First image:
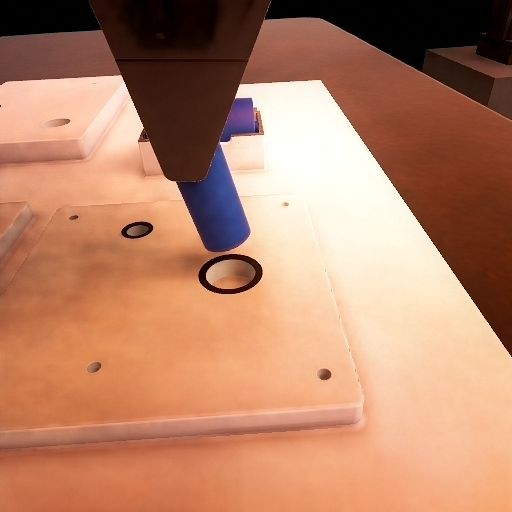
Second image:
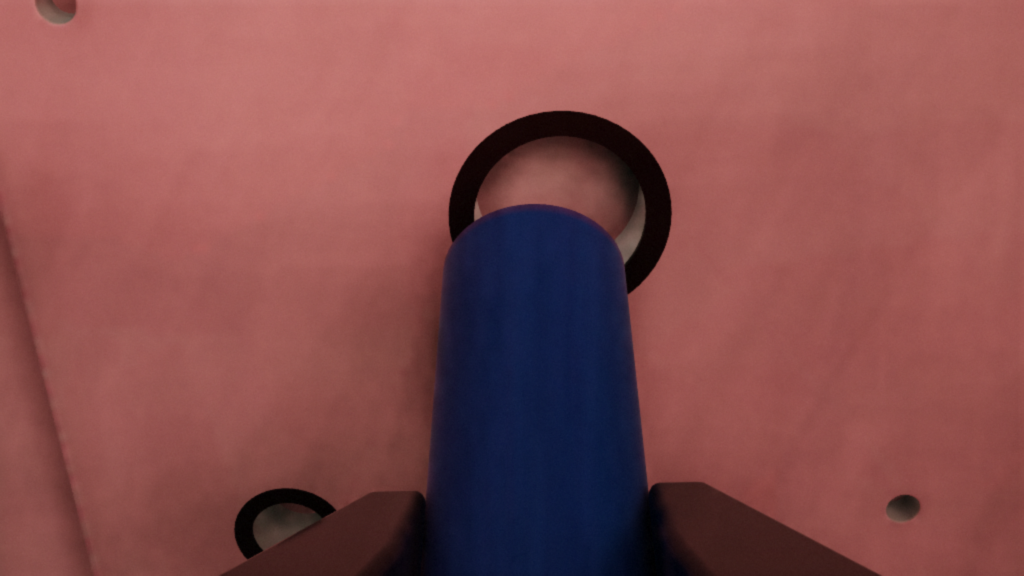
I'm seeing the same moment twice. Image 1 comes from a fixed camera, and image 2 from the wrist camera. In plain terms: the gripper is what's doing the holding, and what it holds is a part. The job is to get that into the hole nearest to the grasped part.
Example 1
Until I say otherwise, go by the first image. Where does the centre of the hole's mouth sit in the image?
[230, 272]
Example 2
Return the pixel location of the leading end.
[227, 238]
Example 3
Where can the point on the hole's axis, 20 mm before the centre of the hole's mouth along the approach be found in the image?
[225, 223]
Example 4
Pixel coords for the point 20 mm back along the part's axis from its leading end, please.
[206, 185]
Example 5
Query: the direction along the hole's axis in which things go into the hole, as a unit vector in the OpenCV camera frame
[0.04, 0.81, 0.59]
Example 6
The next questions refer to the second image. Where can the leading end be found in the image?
[533, 274]
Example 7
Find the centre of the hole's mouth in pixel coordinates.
[559, 218]
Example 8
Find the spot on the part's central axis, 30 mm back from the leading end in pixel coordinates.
[537, 540]
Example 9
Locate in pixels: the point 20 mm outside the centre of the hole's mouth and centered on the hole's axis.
[567, 309]
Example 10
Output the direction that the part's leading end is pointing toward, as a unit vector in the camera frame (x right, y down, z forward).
[0.00, -0.64, 0.77]
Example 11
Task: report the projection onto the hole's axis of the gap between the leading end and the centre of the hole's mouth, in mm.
12.6 mm
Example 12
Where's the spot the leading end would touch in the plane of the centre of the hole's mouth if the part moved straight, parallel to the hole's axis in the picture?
[532, 219]
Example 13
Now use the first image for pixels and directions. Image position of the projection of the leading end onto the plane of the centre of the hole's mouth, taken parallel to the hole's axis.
[230, 267]
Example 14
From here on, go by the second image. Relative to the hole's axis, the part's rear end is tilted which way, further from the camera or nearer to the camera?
Further
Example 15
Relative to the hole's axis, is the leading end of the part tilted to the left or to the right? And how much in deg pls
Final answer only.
Right, 1 degree
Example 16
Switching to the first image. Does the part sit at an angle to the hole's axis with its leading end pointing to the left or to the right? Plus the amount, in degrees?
Right, 14 degrees
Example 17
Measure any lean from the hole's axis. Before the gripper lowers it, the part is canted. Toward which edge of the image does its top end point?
Left
